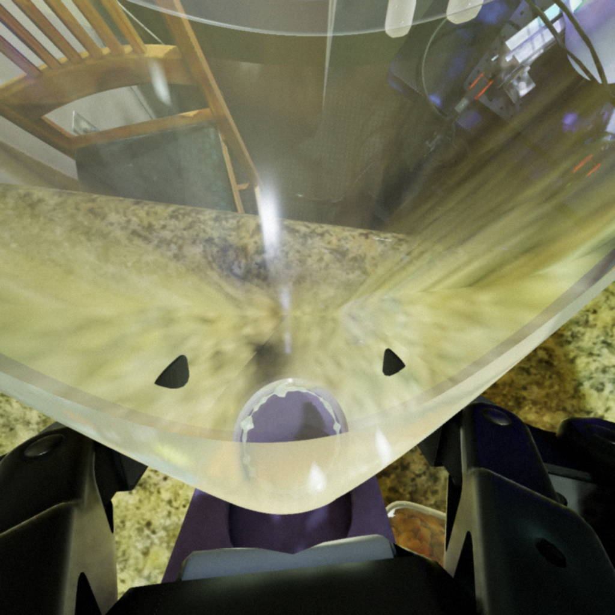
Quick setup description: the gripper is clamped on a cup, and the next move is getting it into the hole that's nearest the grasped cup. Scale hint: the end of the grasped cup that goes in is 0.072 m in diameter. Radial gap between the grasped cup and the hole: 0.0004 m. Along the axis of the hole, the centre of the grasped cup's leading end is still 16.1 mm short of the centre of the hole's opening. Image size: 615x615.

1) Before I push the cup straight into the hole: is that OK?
No. Tilt the cup's tail end 15.2 degrees farther from the camera, pivoting on its leading end. Shift the cup 1.0 mm left and 16.4 mm closer to the camera. Then push it straight in.

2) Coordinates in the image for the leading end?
[291, 434]

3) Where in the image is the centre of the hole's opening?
[291, 479]

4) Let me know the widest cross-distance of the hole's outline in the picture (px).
157 px

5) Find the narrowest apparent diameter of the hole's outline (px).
129 px

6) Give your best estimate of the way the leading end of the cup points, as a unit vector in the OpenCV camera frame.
[-0.03, 0.77, 0.64]

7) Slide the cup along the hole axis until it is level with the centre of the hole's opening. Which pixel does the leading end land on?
[292, 450]
